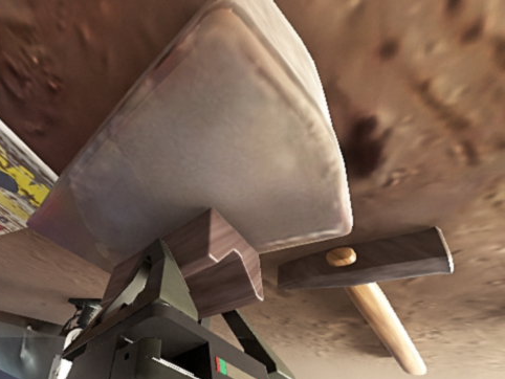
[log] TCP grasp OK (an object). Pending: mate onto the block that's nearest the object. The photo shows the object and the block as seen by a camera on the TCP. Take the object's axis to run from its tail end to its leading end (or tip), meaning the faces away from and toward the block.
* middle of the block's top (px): x=149, y=229
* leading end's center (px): x=179, y=260
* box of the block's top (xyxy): [32, 25, 347, 286]
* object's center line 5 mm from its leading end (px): x=178, y=265
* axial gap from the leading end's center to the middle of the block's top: 11.5 mm
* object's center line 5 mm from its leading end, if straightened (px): x=177, y=265
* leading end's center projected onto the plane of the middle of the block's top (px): x=183, y=247
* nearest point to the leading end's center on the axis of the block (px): x=144, y=242

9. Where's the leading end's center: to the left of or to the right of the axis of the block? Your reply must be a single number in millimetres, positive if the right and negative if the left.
28.2

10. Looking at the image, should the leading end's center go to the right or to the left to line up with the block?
left

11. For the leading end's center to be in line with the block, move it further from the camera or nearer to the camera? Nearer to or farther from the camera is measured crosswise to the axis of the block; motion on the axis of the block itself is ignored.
nearer

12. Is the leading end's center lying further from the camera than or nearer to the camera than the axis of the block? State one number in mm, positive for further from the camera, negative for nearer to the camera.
8.4

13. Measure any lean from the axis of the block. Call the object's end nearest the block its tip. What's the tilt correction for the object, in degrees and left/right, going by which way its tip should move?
5° right

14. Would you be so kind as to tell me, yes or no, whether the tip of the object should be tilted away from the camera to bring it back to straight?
No
